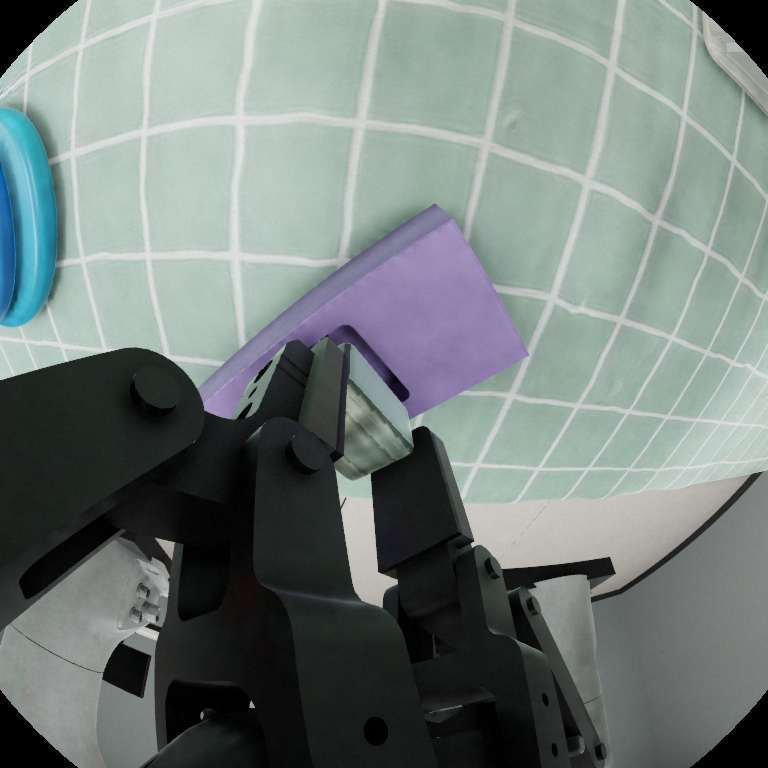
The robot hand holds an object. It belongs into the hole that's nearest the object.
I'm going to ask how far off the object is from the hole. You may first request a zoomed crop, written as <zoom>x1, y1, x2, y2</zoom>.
<zoom>260, 270, 460, 470</zoom>
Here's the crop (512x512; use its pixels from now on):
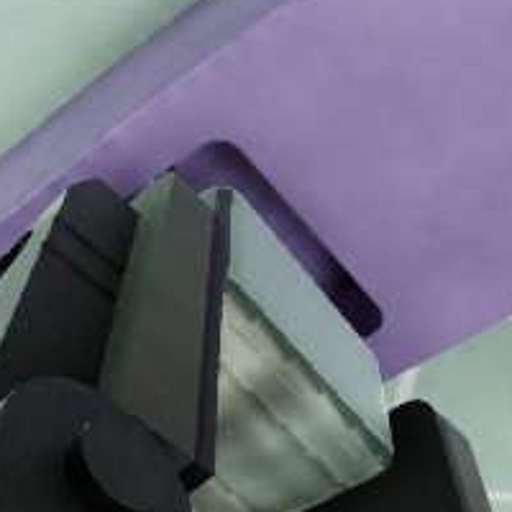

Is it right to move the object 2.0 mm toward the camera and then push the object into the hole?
Not yet. Swing the object's tail end 3 degrees left and 3 degrees away from the camera, pivoting on its leading end. Turn it 2 degrees counterclockwise, as seen from its tail end. Then make that move, and slide it straight in.

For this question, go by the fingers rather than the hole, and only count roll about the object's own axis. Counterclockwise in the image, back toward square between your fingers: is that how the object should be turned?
Yes

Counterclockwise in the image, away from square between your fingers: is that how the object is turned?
No
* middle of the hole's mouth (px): [232, 283]
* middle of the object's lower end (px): [230, 318]
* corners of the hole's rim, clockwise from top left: [65, 242], [223, 129], [392, 323], [240, 405]
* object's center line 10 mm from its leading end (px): [229, 374]
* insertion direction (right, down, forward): [-0.01, -0.61, 0.79]
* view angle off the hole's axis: 37 degrees
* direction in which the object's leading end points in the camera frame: [-0.06, -0.57, 0.82]
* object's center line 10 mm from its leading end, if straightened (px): [223, 377]
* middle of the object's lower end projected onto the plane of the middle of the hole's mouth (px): [233, 296]
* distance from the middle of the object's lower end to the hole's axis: 2.0 mm
